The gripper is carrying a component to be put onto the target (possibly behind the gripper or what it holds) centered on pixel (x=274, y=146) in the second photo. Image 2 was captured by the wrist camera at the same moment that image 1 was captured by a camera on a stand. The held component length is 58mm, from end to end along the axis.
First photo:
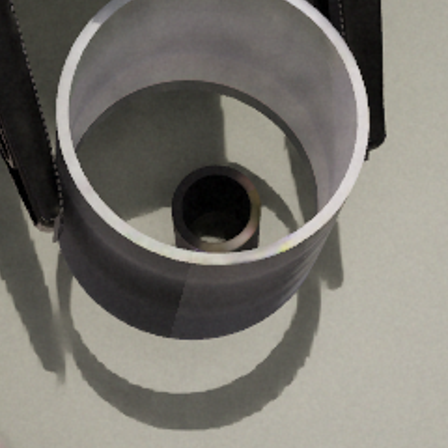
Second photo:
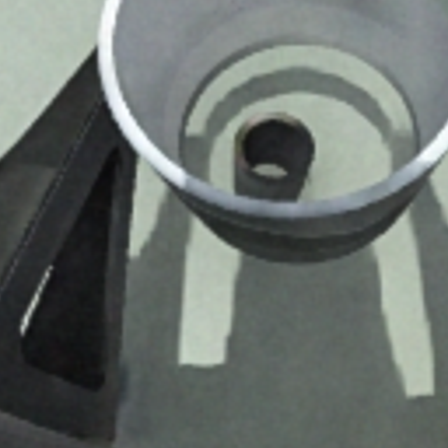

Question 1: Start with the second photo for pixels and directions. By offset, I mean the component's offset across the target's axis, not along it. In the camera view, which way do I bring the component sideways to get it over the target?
To the left
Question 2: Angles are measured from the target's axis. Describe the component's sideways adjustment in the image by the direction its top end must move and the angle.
Right, 5.4°
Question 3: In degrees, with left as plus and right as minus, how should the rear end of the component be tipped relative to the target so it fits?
-5.4°
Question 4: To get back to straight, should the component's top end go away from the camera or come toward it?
Away
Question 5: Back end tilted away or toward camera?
toward
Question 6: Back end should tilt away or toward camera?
away
